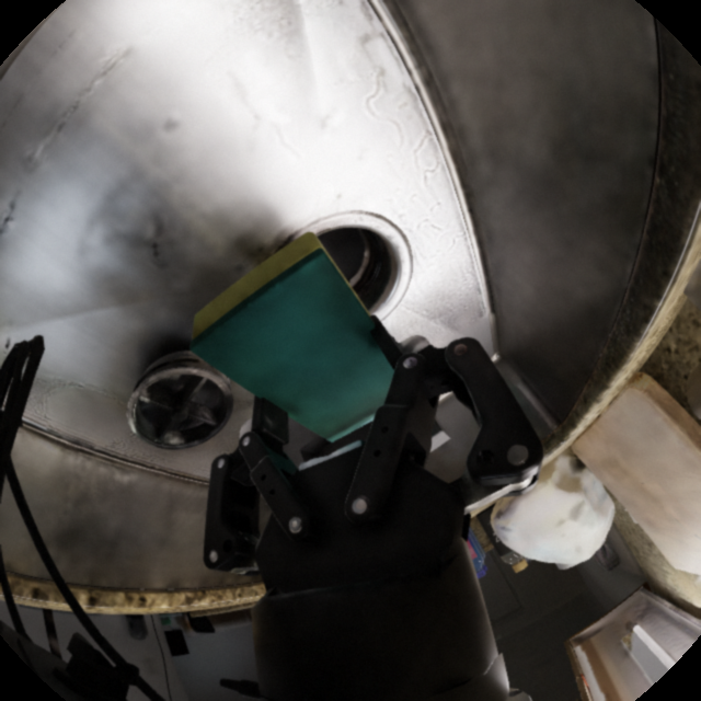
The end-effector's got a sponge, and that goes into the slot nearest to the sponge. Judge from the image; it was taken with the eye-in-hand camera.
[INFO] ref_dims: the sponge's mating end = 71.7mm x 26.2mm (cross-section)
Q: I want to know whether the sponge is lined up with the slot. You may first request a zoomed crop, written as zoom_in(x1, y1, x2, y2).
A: zoom_in(200, 250, 520, 570)
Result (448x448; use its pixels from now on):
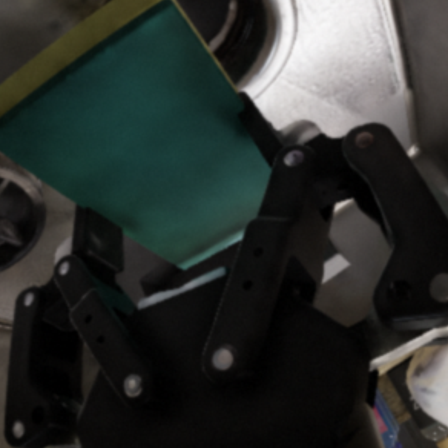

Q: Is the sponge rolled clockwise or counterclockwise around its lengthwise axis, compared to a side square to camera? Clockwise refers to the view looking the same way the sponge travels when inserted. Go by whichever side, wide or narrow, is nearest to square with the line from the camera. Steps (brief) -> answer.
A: Across its leading end, its midline runs from [177, 251] to [297, 182]
Square to the camera, that would run from [187, 268] to [284, 167]
So it's rolled about 19° clockwise
Answer: clockwise

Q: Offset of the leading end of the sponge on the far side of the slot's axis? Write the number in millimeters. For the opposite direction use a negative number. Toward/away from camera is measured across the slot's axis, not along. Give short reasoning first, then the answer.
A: Leading end at [236, 218], slot at [197, 266]
Gap along the axis ≈ 6.4 mm
Pushed straight in, it lands at [241, 221]
Its miss has a component of 18.1 px towards the camera
Scale that way ≈ 1.64 px/mm
Offset = 18.1 / 1.64 = 11.0 mm
Answer: -11.0

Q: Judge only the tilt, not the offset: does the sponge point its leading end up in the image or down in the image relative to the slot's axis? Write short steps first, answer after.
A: Leading end at [236, 218]
50 mm back along its center line: [187, 171]
If it were straight, that would be at [184, 182]
The difference has a component of 11.4 px up in the image
At about 2.39 px/mm, that's 11.4 / 2.39 = 4.8 mm
Its tail end leans asin(4.8 / 50) = 6° that way, so its leading end points down in the image
Answer: down

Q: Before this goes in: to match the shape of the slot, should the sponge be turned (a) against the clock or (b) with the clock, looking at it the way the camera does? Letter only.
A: a

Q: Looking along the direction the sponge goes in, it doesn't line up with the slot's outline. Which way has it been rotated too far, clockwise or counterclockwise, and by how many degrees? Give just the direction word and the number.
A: clockwise 4

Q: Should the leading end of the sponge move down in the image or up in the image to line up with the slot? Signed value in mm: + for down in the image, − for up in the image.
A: 31.6

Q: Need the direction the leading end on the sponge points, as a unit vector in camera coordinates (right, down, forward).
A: [0.45, 0.52, 0.73]

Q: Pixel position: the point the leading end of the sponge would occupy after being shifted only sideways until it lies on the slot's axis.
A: [190, 264]
